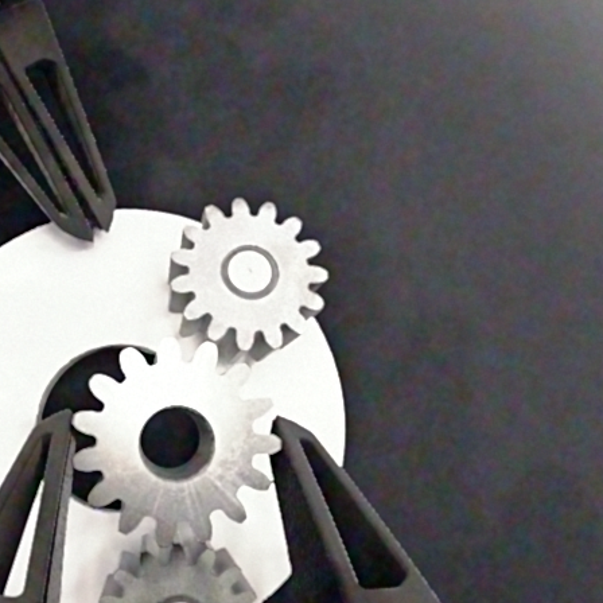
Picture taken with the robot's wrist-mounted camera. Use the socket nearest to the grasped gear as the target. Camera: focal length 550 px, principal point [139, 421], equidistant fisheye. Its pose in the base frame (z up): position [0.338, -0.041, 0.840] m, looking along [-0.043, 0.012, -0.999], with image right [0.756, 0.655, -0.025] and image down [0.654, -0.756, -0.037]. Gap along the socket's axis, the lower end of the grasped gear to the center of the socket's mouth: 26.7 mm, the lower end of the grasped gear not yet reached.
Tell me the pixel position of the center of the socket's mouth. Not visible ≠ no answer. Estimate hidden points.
[118, 428]

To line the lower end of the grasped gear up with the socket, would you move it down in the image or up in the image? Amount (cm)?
Up, 0.30 cm

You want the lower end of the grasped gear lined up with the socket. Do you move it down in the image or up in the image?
Up

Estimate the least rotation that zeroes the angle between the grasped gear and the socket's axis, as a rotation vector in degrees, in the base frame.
[-1, -3, 0]

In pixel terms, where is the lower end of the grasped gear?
[169, 437]

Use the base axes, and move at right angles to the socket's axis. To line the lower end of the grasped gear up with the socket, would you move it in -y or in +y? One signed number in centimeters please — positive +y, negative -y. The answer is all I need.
-0.68

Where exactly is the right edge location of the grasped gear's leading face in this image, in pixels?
[254, 437]

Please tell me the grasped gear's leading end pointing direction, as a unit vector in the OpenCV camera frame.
[-0.01, -0.01, 1.00]

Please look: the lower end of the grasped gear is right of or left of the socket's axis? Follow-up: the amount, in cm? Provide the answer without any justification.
Right, 1.40 cm

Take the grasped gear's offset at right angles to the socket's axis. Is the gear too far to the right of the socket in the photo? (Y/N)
Y

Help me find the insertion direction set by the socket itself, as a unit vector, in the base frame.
[0.00, 0.00, -1.00]

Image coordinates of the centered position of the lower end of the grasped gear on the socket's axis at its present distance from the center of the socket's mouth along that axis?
[112, 425]

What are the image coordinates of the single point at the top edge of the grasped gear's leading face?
[169, 351]

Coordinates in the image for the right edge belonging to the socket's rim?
[204, 428]

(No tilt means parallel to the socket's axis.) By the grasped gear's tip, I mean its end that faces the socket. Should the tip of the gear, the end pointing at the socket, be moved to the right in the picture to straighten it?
Yes

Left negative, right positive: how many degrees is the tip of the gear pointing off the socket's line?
-1.7°

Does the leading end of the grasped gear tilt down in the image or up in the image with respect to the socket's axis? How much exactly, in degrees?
Up, 2.5 degrees

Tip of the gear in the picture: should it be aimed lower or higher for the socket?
lower

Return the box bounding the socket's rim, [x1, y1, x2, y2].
[36, 343, 204, 512]

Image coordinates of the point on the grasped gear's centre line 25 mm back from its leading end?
[176, 442]

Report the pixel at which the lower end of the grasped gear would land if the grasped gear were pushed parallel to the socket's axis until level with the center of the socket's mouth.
[166, 438]
